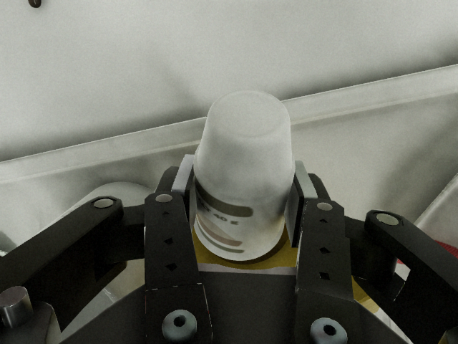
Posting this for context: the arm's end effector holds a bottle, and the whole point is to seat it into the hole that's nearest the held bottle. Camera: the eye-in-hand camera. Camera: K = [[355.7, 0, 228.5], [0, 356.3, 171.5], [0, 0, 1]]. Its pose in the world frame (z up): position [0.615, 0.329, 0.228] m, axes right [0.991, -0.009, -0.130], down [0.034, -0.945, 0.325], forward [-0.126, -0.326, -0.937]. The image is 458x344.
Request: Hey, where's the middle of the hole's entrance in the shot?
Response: (246, 221)
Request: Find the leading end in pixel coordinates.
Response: (238, 218)
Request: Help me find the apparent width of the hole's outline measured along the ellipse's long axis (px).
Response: 91 px
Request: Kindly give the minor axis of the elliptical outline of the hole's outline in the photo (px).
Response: 79 px
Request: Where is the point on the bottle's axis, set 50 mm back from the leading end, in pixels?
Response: (245, 150)
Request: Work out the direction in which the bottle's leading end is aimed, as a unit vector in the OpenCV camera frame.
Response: [-0.03, 0.60, 0.80]
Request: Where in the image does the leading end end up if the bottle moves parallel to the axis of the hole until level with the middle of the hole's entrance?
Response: (240, 226)
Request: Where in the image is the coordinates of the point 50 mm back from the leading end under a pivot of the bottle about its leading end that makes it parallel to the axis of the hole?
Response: (218, 151)
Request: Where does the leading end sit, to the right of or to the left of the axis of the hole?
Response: left
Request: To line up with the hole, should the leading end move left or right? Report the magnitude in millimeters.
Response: right, 3.2 mm
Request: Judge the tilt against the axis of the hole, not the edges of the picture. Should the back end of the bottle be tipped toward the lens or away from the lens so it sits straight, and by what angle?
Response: Away from the lens, 3°
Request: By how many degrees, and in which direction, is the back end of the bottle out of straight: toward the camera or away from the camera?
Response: 3°, toward the camera
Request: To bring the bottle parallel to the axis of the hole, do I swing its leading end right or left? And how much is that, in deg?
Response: right, 11°
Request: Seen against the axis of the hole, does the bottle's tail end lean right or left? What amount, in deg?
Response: right, 11°
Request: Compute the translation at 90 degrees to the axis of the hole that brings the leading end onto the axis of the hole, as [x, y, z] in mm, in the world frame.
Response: [2.4, 1.7, -2.1]
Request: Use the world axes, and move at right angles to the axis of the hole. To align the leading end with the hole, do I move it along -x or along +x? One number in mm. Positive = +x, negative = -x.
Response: 2.4
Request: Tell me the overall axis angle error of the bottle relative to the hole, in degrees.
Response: 12°
